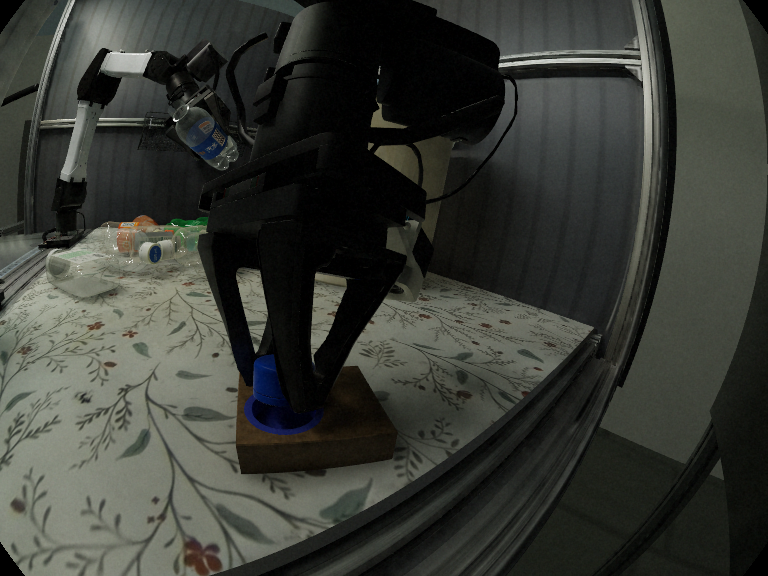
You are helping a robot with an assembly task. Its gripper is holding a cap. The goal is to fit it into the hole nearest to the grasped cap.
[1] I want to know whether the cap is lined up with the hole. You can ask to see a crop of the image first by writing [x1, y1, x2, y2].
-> [240, 330, 380, 470]
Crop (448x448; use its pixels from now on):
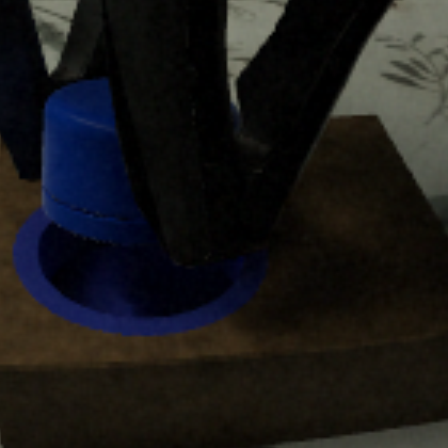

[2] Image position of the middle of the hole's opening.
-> [140, 250]

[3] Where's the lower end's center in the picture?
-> [141, 208]

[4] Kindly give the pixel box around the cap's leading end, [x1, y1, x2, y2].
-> [42, 176, 239, 247]

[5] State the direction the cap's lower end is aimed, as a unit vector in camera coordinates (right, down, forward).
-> [-0.08, 1.00, 0.01]

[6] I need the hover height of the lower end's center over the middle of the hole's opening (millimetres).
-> 6.4

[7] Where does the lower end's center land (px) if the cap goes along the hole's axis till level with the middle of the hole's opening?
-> [142, 242]

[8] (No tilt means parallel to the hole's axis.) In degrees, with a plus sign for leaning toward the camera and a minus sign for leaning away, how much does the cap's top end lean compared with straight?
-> -14.3°

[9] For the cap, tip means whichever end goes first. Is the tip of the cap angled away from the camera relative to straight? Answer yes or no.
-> no

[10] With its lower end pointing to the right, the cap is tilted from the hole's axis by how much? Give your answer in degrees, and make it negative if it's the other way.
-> -1.4

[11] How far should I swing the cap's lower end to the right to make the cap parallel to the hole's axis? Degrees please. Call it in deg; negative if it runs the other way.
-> 1.4

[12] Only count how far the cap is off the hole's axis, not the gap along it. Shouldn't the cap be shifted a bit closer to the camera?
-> Yes

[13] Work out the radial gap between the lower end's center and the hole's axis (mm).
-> 2.2
